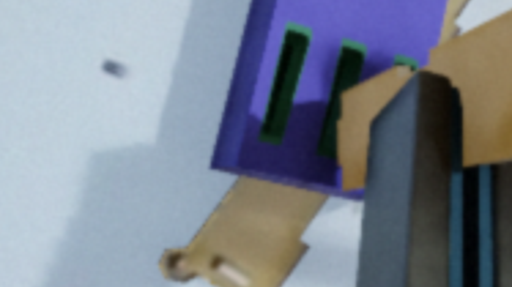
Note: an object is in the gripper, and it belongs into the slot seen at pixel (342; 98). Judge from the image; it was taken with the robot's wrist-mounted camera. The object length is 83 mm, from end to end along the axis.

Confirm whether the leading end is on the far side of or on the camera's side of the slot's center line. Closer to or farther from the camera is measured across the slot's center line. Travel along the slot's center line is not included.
camera's side
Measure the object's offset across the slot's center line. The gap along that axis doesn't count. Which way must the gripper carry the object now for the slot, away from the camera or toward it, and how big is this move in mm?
Away from the camera, 2.8 mm.
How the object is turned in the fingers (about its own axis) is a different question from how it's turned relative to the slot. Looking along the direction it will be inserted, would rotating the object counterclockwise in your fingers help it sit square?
No
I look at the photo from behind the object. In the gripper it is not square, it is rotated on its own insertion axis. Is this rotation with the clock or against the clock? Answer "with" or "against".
against
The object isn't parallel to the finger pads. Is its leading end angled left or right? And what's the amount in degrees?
0 degrees
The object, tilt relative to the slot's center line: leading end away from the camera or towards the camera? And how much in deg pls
towards, 3 degrees
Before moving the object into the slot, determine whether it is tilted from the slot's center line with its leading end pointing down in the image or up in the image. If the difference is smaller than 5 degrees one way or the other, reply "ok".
ok
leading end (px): [343, 142]
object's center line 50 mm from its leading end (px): [440, 110]
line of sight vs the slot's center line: 17 degrees
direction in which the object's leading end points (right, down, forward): [-0.46, 0.13, 0.88]
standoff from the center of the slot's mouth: 2.7 mm
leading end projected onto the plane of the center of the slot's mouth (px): [339, 143]
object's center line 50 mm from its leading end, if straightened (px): [429, 131]
